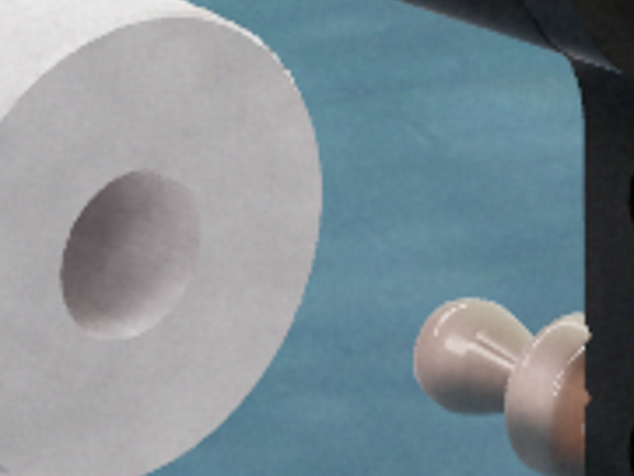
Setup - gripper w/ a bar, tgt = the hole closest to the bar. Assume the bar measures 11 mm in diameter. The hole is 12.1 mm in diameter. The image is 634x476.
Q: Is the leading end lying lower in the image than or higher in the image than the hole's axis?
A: Higher
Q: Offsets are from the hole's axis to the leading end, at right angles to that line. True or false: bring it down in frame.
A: True
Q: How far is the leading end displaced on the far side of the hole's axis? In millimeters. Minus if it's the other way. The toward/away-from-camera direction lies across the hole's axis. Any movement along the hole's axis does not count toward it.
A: 7.7
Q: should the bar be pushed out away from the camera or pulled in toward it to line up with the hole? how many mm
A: pulled in toward the camera, 7.7 mm
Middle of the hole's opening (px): [131, 254]
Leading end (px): [442, 345]
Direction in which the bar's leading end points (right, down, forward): [-0.63, -0.24, 0.73]
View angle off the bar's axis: 47.0°
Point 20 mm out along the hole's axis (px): [323, 348]
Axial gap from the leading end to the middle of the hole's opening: 22.2 mm
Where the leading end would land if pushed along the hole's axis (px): [227, 242]
